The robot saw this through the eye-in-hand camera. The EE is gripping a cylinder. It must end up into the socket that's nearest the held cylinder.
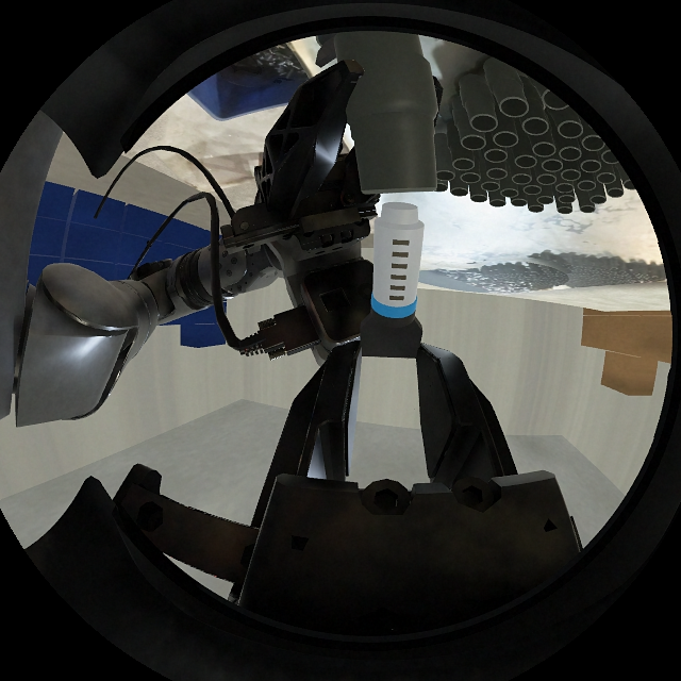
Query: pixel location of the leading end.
(400, 205)
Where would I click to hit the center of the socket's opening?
(399, 191)
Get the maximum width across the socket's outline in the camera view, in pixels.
67
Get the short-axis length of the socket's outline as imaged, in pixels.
2
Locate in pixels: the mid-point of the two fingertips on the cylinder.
(389, 347)
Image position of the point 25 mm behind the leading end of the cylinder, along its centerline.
(395, 281)
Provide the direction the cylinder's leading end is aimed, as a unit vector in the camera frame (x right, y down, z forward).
[-0.05, -0.74, -0.67]
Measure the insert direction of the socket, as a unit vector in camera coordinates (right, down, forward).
[-0.14, -0.82, -0.55]
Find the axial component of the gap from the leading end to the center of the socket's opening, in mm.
4.2
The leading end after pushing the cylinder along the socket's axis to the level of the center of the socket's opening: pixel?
(398, 191)
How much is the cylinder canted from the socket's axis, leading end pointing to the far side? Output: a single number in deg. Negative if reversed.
-8
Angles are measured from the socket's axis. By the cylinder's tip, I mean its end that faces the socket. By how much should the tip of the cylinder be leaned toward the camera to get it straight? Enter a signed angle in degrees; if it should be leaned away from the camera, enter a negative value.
-8°
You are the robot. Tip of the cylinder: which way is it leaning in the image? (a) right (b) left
a
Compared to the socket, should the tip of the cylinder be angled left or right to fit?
Left.
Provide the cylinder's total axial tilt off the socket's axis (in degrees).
10
